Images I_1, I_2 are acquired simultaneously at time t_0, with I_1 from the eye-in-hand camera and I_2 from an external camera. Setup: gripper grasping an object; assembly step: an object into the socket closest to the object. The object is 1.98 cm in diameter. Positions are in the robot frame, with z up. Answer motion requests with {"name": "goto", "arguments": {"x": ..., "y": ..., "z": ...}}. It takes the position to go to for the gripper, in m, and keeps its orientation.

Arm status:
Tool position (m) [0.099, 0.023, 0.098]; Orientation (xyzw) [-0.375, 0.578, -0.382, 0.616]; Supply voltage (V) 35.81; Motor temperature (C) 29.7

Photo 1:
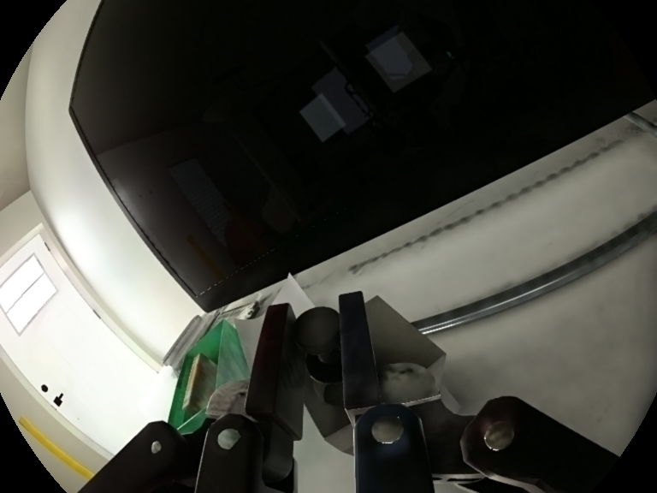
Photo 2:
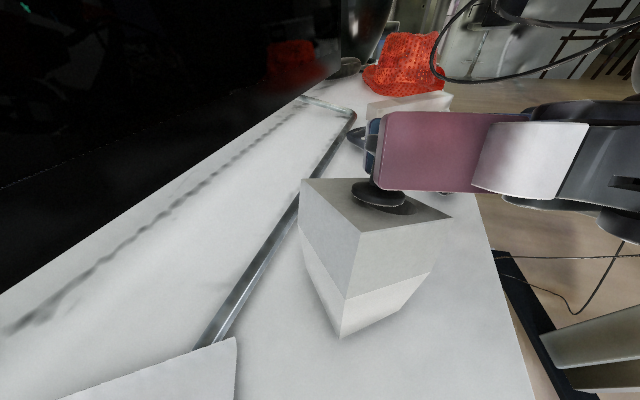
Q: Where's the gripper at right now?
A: [0.099, 0.023, 0.098]
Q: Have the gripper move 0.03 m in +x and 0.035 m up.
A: {"name": "goto", "arguments": {"x": 0.129, "y": 0.023, "z": 0.133}}
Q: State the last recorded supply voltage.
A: 35.81 V
